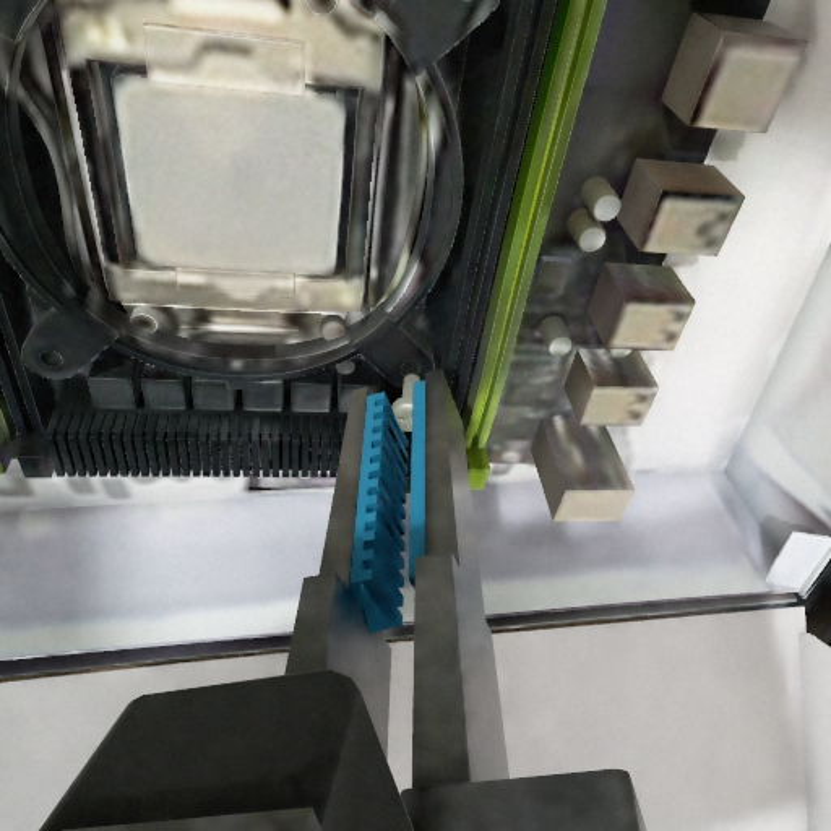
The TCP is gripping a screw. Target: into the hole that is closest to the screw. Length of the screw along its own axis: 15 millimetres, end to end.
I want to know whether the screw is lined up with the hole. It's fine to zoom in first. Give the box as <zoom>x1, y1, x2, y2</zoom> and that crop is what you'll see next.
<zoom>340, 310, 510, 480</zoom>
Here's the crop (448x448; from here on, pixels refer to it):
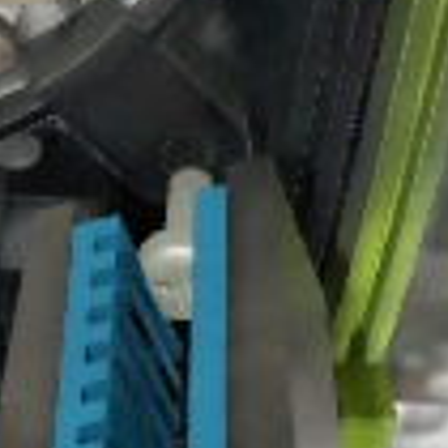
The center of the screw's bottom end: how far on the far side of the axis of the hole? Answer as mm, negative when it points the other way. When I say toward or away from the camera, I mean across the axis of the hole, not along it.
+1.9
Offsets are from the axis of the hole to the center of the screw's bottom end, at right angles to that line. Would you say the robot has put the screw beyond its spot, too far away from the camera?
Yes
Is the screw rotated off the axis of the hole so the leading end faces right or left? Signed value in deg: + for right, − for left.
+8
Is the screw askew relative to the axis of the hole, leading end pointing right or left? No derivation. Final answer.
Right
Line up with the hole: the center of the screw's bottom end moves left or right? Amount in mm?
0.1 mm left
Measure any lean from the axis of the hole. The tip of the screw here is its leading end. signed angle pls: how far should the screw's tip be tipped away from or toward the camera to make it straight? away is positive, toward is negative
-6°
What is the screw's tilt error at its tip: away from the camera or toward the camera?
The tip is off by 6° away from the camera.
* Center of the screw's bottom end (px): [191, 183]
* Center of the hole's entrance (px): [186, 156]
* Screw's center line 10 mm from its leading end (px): [186, 250]
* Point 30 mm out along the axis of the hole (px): [227, 398]
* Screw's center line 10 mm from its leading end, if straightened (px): [204, 257]
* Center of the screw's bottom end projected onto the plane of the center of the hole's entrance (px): [190, 172]
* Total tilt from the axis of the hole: 10°
